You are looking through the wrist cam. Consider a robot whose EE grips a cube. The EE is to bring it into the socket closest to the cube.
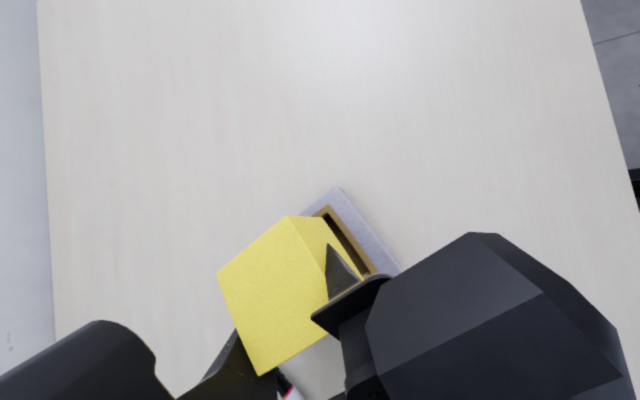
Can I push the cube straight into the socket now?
Not yet. Tilt the cube's tail end 4° right and 3° down in the image, pivoting on its leading end. Shift the cube 1.3 mm right and 2.8 mm up in the image. Then guide it straight in.
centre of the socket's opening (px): (319, 263)
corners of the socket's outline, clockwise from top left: (273, 253), (327, 211), (373, 274), (312, 314)
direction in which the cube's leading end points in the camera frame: [0.33, 0.09, 0.94]
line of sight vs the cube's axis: 24°
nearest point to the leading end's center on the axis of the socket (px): (314, 267)
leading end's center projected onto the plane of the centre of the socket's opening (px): (318, 266)
